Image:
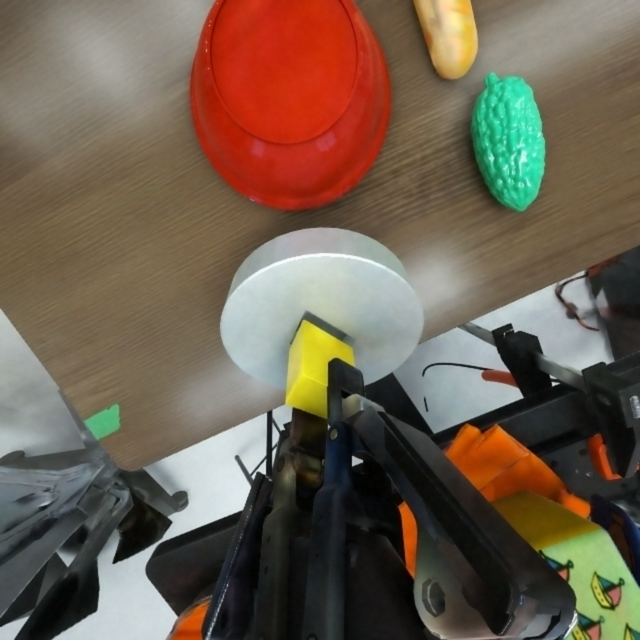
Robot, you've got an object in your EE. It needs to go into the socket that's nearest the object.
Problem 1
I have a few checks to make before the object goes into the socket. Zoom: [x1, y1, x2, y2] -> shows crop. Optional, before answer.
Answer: [230, 260, 390, 420]
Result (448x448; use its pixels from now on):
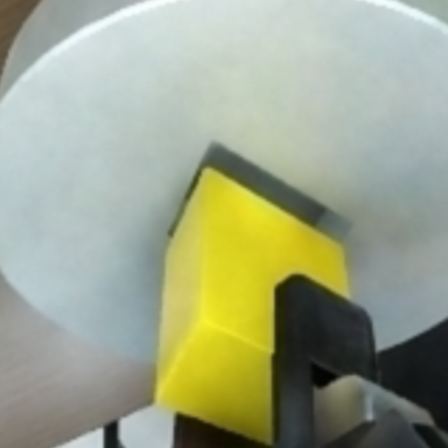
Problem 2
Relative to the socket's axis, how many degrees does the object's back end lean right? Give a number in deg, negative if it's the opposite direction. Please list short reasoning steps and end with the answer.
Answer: Leading end at (254, 248)
30 mm back along its center line: (258, 363)
If it were straight, that would be at (260, 364)
The difference has a component of 2.7 px left
At about 5.06 px/mm, that's 2.7 / 5.06 = 0.5 mm
Its back end leans asin(0.5 / 30) = 1° that way, so its leading end points right
Answer: -1
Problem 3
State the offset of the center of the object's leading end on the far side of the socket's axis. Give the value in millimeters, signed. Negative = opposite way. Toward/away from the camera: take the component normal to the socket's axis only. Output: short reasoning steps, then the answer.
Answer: Leading end at (254, 248), socket at (260, 229)
Gap along the axis ≈ 2.2 mm
Pushed straight in, it lands at (253, 240)
Its miss has a component of 11.1 px away from the camera
Scale that way ≈ 2.9 px/mm
Offset = 11.1 / 2.9 = 3.8 mm
Answer: 3.8
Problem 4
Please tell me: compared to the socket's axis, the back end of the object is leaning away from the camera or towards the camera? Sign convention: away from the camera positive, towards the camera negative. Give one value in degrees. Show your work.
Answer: Leading end at (254, 248)
30 mm back along its center line: (258, 363)
If it were straight, that would be at (260, 364)
The difference has a component of 1.8 px towards the camera
At about 2.73 px/mm, that's 1.8 / 2.73 = 0.7 mm
Its back end leans asin(0.7 / 30) = 1° that way, so its leading end points away from the camera
Answer: -1
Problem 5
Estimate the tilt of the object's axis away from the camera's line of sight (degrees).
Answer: 49 degrees
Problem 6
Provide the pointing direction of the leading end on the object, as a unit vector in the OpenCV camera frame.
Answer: [-0.02, -0.68, 0.73]
